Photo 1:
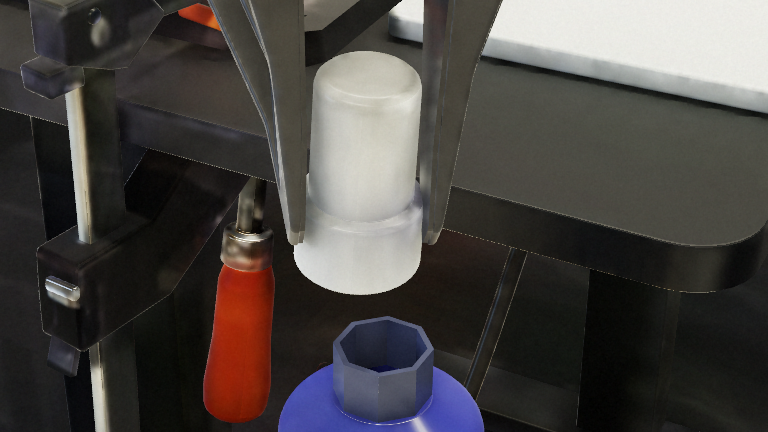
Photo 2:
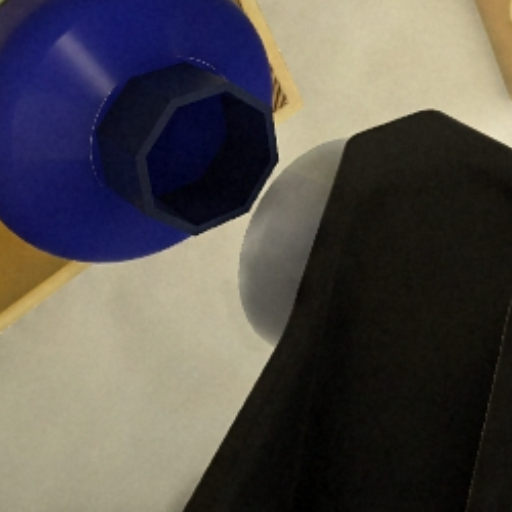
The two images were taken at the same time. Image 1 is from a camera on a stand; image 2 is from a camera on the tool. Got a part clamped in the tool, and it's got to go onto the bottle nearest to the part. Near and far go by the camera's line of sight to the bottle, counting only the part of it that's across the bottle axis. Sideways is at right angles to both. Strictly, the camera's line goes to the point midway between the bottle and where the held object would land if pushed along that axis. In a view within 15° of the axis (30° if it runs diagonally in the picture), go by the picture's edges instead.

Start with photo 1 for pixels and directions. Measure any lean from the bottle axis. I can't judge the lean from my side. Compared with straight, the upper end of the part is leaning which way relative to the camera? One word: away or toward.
toward
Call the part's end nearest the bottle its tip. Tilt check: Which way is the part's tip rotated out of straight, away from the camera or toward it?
The tip is rotated 4° away from the camera.
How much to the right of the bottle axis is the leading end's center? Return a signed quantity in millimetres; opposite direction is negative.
-6.3
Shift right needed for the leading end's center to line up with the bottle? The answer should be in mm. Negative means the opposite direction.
6.3
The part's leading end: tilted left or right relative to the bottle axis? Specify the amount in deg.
left, 2 degrees
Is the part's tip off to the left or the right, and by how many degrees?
The left, 2°
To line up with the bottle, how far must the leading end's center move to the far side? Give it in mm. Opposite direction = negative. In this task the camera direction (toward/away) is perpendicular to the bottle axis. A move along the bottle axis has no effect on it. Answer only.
-0.1
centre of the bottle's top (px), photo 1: (383, 345)
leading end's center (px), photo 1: (357, 255)
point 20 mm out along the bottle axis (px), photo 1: (384, 275)
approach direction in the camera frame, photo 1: [-0.02, 0.84, 0.53]
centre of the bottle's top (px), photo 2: (212, 159)
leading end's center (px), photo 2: (332, 244)
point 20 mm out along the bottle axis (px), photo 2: (286, 202)
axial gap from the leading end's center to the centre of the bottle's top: 25.3 mm
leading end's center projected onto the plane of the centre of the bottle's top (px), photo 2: (234, 185)
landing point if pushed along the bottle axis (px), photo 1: (356, 344)
